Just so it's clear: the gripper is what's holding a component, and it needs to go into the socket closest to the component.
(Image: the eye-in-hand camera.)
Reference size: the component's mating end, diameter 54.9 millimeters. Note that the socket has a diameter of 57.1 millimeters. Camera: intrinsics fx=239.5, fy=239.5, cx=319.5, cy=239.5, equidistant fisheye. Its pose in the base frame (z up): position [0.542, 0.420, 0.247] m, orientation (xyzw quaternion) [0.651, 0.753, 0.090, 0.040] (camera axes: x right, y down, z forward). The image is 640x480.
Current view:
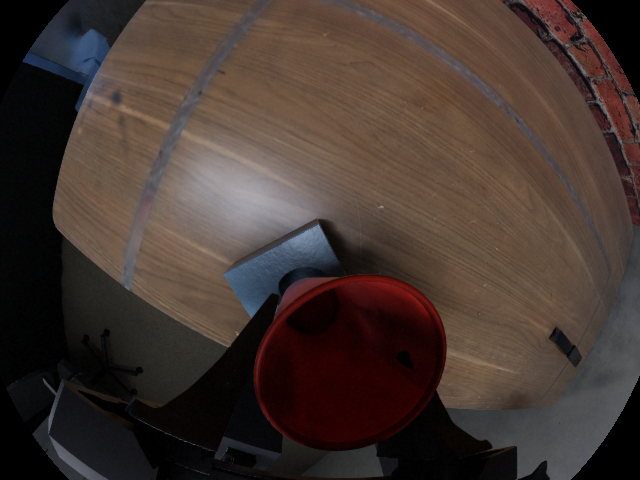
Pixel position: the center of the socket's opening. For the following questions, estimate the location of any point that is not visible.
(306, 296)
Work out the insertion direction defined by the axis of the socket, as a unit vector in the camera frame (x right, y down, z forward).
[-0.06, -0.19, 0.98]
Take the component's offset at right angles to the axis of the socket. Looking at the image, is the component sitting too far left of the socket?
No
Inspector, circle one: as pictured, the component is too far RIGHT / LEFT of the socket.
Right
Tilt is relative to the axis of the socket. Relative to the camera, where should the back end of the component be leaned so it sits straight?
Away from the camera
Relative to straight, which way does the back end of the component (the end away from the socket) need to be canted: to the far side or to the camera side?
Far side
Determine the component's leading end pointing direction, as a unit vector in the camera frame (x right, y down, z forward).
[-0.17, 0.07, 0.98]
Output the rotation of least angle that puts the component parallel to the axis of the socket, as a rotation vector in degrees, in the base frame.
[5, 16, 0]
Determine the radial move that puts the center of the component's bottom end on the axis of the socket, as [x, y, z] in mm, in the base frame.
[-3.8, -3.4, 0.0]
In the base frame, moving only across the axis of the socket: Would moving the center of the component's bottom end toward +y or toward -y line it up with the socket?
-y
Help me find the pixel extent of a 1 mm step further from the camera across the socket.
1.0
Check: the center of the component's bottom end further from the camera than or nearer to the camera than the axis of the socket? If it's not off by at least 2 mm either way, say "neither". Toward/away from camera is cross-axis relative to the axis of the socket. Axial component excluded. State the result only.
further
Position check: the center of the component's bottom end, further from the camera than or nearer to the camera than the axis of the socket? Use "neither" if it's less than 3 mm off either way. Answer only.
further
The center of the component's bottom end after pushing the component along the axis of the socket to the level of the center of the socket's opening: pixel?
(309, 300)
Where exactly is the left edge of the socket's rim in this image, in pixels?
(276, 296)
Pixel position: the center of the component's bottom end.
(309, 305)
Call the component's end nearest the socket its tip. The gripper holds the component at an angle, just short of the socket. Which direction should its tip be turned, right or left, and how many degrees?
Right, 7 degrees
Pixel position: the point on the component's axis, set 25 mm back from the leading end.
(314, 311)
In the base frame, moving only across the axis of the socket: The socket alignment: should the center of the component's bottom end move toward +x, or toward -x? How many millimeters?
4 mm -x
